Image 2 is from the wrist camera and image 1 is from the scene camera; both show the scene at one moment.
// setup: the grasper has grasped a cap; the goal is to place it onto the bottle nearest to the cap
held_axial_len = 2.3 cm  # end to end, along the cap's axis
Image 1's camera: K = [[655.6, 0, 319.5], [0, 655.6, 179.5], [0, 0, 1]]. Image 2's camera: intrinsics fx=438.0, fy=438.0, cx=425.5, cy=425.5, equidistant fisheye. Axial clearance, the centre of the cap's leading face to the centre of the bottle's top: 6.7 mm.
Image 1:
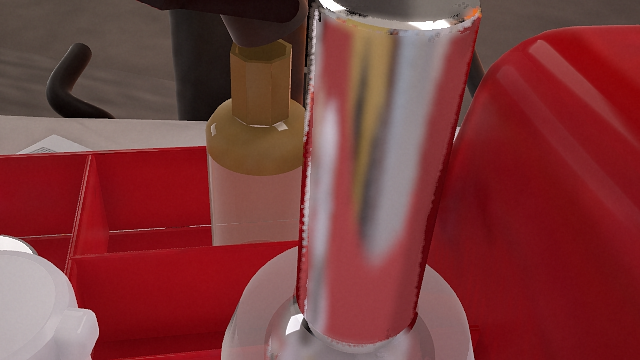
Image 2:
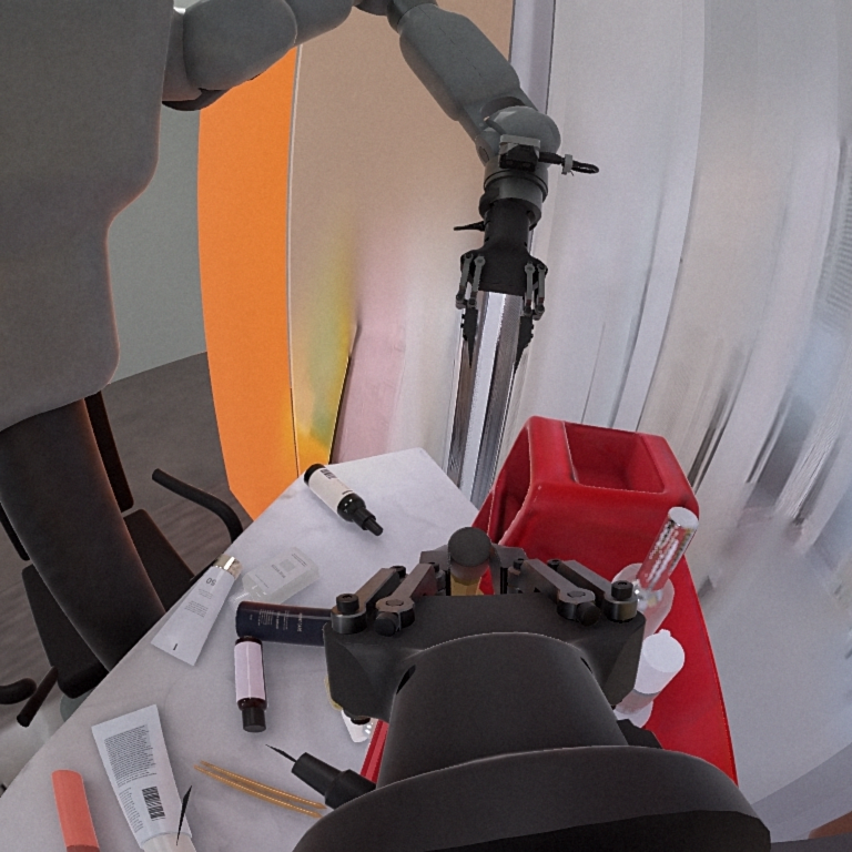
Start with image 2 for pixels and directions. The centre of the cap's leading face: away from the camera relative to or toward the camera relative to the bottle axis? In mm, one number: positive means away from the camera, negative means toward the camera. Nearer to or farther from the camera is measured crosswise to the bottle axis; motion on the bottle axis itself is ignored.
2.8
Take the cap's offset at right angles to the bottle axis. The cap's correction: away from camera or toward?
Toward the camera.
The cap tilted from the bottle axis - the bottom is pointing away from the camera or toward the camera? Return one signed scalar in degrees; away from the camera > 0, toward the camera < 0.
24
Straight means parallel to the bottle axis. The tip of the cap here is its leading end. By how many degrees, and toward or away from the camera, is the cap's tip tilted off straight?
24 degrees, away from the camera.
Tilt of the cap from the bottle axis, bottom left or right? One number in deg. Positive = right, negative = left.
2
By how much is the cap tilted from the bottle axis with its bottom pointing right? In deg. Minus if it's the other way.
2
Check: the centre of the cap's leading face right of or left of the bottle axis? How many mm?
0.0 mm
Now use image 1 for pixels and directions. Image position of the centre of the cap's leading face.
x=271, y=26
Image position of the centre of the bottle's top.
x=261, y=48
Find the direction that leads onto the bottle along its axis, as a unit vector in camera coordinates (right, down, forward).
[-0.06, 0.78, 0.62]
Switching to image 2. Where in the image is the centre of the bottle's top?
x=465, y=573
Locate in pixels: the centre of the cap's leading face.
x=468, y=562
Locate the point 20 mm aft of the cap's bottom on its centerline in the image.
x=469, y=548
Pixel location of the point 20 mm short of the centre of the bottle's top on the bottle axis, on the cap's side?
x=471, y=548
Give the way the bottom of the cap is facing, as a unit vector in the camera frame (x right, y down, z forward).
[0.06, 0.62, 0.79]
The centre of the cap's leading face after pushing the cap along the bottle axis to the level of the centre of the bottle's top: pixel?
x=466, y=570
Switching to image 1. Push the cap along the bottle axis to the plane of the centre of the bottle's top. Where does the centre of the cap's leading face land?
x=271, y=48
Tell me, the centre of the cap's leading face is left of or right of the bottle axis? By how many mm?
right, 2.8 mm
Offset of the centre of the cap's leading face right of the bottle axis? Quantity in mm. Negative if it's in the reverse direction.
2.8
